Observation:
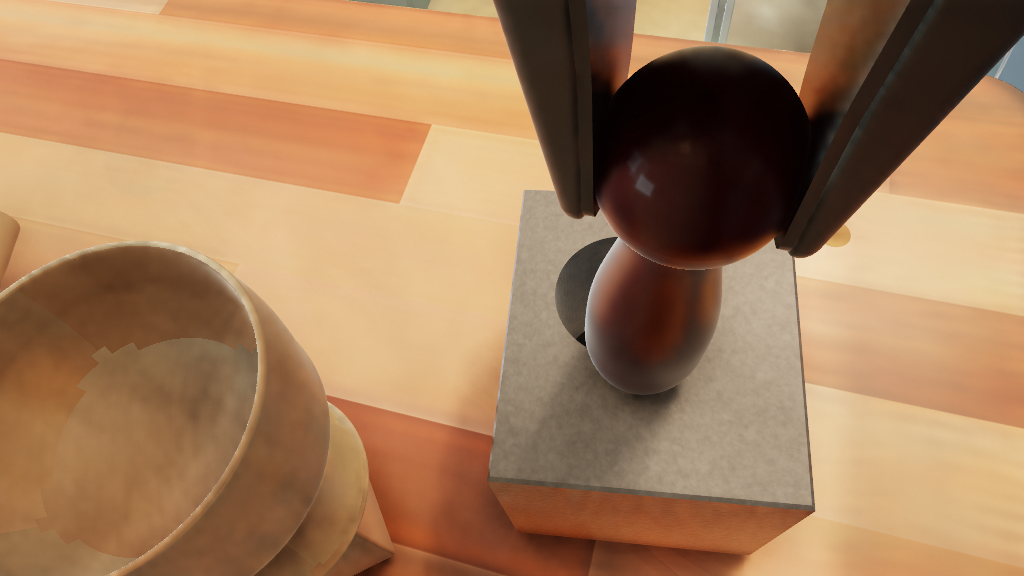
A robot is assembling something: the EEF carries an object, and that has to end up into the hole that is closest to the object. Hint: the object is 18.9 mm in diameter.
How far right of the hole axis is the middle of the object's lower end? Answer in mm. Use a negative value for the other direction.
4.0

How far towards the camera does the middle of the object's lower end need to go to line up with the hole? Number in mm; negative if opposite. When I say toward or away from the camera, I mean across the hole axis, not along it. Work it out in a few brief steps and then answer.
Lower end at (640, 346), hole at (622, 294)
Gap along the axis ≈ 1.6 mm
Pushed straight in, it lands at (640, 349)
Its miss has a component of 53.0 px towards the camera
Scale that way ≈ 5.14 px/mm
Offset = 53.0 / 5.14 = 10.3 mm
Answer: -10.3

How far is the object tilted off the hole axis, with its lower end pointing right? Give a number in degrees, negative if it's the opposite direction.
-2

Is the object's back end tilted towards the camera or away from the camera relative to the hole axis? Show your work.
If it were straight, the object would be seen about 23° from end-on
It's seen about 15° from end-on
Its back end leans 23 - 15 = 8° towards the camera, so its lower end points away from the camera
Answer: towards
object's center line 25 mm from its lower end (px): (654, 300)
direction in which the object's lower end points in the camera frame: [0.10, 0.32, 0.94]
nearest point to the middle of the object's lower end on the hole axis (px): (623, 290)
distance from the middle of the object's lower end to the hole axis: 11.1 mm
